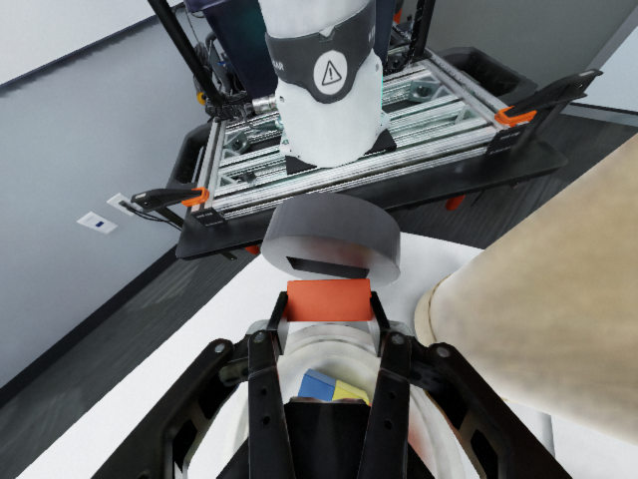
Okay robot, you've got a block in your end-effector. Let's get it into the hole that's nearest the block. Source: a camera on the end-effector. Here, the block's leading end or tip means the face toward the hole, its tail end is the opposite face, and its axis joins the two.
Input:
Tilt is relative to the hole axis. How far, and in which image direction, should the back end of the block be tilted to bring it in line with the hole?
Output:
12.0° to the left
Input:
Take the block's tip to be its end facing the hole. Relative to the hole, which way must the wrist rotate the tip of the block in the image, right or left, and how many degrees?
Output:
Right, 12.0 degrees
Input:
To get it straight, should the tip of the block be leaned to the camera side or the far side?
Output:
Lean it 8.2° to the far side.
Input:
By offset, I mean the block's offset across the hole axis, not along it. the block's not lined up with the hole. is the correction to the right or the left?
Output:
to the left
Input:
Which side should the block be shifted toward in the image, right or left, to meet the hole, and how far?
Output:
Left, 2.6 mm
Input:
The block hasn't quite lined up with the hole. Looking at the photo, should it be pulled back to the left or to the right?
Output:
It should be pulled back to the left.
